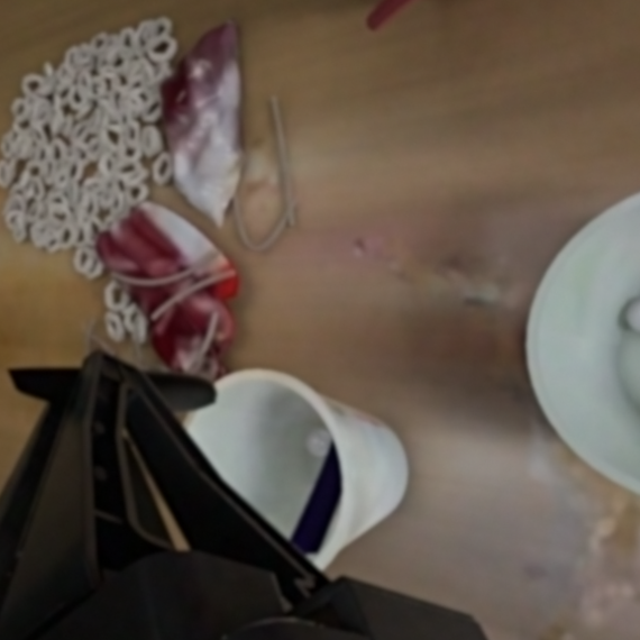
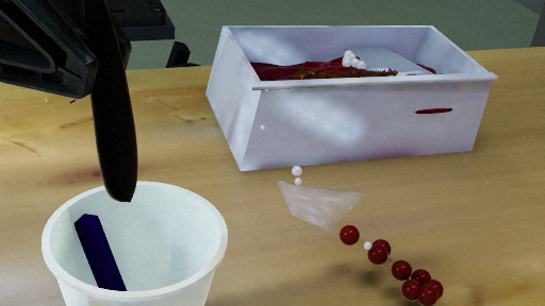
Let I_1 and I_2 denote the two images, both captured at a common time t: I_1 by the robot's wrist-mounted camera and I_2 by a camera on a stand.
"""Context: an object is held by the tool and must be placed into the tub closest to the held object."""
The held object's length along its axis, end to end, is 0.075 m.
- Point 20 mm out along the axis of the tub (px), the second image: (136, 192)
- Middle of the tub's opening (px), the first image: (254, 478)
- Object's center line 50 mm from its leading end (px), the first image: (92, 388)
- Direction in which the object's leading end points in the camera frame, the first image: [0.58, 0.09, 0.81]
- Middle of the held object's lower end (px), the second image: (124, 199)
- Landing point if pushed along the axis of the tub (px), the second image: (126, 282)
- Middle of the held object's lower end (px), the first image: (210, 396)
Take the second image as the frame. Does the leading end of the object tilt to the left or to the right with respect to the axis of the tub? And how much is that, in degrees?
Right, 5 degrees
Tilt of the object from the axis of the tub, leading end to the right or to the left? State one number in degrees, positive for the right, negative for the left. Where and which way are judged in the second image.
5
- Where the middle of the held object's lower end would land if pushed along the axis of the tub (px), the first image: (282, 399)
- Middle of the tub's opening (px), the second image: (137, 232)
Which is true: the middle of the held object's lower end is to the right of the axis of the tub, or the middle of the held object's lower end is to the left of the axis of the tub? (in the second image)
Left
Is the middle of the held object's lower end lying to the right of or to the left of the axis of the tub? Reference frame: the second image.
Left
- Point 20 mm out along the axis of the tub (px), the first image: (217, 481)
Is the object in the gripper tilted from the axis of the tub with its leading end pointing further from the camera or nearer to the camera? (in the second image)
Further
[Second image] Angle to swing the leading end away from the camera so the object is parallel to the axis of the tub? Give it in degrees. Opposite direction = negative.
-2
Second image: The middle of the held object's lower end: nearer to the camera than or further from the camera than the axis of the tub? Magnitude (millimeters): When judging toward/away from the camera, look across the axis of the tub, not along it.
Nearer, 28.8 mm
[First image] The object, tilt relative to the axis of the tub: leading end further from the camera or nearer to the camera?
Further
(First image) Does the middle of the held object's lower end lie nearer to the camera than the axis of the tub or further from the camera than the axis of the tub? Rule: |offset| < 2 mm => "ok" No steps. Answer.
Nearer
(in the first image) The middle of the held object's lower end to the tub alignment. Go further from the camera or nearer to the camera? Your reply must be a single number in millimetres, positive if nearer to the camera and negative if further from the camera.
-13.1
